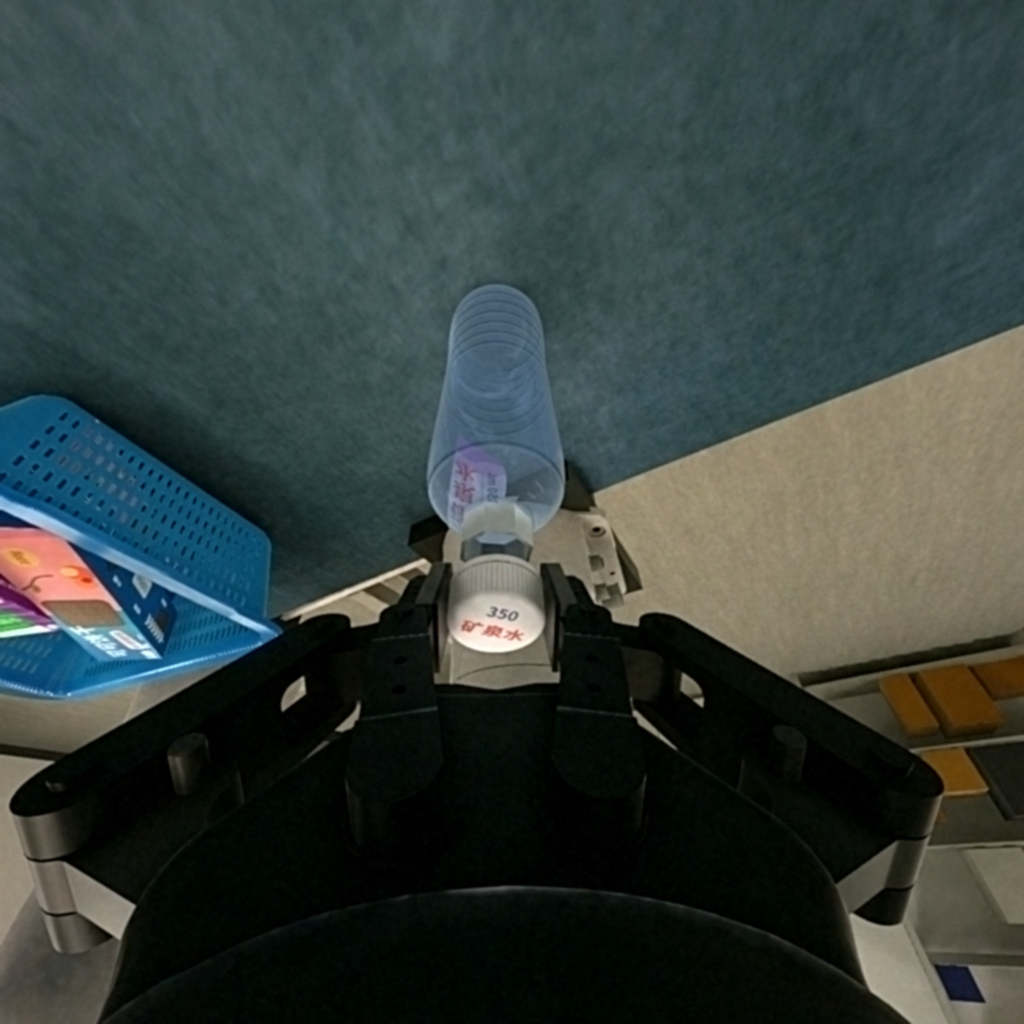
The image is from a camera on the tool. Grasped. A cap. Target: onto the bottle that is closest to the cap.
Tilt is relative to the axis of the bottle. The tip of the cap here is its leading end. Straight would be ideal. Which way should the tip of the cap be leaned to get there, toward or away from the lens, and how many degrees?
Toward the lens, 10.3°
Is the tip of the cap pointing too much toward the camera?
No
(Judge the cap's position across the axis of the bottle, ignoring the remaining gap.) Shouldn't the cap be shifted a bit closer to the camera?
Yes
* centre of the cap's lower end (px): (496, 586)
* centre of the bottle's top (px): (496, 553)
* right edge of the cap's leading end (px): (542, 586)
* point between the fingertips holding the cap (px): (496, 594)
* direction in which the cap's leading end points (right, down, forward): [-0.03, -0.62, 0.78]
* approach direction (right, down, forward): [-0.02, -0.75, 0.66]
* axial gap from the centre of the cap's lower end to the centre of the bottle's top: 10.0 mm
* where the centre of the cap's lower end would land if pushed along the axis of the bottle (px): (496, 563)
